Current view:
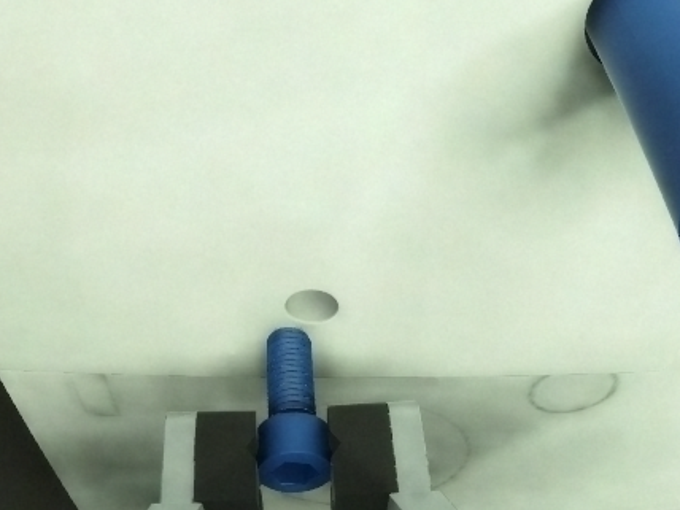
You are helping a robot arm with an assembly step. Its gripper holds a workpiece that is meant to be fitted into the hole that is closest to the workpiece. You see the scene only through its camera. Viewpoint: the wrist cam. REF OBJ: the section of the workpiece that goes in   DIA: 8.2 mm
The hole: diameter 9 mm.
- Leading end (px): (288, 341)
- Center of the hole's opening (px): (311, 307)
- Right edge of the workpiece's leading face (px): (311, 341)
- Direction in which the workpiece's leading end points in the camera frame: [-0.07, -0.68, 0.73]
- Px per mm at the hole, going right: 5.7
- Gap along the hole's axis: 1.1 mm
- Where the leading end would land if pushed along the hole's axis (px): (289, 336)
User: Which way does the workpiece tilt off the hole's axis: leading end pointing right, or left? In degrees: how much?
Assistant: Left, 4°
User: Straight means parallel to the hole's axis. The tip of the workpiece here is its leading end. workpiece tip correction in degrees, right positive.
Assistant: 4
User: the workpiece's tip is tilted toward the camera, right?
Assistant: no
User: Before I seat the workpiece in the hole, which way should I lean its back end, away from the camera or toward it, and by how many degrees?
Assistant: Away from the camera, by 5 degrees.
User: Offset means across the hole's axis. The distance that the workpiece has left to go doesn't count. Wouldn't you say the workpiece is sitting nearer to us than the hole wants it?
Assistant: No
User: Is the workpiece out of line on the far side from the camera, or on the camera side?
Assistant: On the far side from the camera, 8.7 mm.
